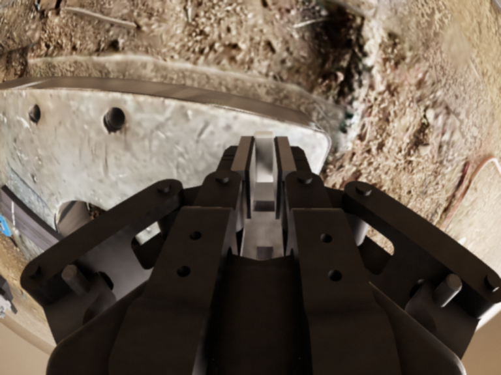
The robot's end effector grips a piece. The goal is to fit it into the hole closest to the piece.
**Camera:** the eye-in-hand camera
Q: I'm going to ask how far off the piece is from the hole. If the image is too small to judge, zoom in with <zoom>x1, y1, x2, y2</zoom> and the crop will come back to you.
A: <zoom>190, 100, 330, 240</zoom>
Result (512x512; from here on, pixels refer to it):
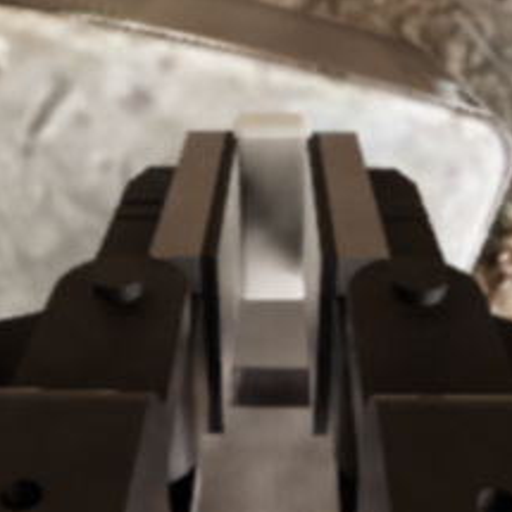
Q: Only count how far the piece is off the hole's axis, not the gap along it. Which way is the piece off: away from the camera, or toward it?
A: away
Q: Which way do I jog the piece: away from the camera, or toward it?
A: toward
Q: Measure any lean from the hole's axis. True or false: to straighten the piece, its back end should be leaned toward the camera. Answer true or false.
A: false
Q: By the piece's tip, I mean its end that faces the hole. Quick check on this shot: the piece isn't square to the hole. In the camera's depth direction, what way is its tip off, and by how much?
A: Away from the camera, 8°
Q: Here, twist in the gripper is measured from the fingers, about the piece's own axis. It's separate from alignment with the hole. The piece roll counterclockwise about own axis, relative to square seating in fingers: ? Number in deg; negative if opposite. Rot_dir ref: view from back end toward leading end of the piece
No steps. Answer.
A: 0
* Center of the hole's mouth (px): [275, 387]
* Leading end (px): [272, 291]
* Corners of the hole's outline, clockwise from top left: [231, 368], [319, 368], [322, 406], [228, 406]
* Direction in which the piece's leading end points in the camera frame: [0.04, 0.77, 0.64]
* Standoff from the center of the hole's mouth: 0.0110 m
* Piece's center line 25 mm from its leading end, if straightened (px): [272, 129]
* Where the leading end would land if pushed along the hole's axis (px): [272, 352]
